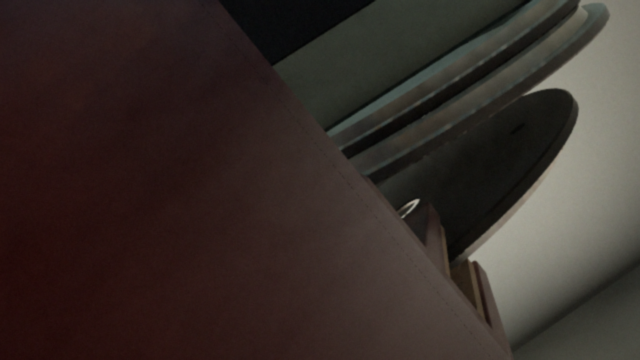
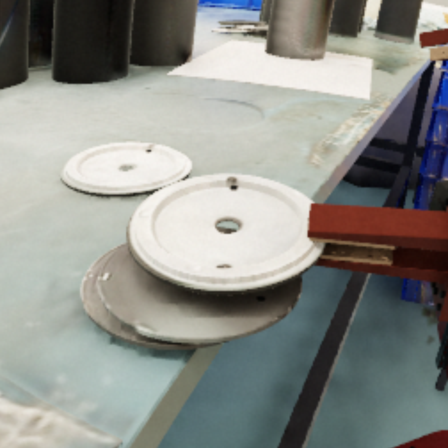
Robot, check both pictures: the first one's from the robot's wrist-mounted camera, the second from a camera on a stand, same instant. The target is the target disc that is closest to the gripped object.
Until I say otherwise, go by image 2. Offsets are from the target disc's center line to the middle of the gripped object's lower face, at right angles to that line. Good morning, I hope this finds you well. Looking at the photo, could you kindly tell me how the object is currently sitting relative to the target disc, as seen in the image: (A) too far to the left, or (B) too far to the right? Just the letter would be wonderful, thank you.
B

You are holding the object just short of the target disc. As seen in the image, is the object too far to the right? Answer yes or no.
Yes

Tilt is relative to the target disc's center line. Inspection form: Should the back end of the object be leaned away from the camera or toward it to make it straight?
The back end should be leaned 7° away from the camera.

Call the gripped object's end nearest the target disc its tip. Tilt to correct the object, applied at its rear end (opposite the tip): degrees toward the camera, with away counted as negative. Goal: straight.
-7°

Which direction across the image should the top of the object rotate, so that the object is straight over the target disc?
Right

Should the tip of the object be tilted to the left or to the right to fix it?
The tip should be tilted to the left.

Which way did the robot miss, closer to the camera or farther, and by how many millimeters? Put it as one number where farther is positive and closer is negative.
+14.4 mm

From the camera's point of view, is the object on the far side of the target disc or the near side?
The far side
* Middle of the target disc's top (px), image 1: (427, 118)
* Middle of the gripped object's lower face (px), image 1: (400, 212)
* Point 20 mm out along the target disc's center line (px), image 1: (468, 187)
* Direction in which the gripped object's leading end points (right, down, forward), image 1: [-0.63, -0.77, -0.12]
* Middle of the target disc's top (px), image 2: (200, 272)
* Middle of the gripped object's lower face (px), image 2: (227, 228)
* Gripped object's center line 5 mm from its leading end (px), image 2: (227, 219)
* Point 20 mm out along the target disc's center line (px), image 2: (200, 232)
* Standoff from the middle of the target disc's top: 14.9 mm
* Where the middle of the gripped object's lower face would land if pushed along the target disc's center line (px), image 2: (226, 256)
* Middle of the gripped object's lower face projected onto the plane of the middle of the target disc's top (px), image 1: (367, 160)

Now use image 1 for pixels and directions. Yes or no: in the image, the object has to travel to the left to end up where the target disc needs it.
No
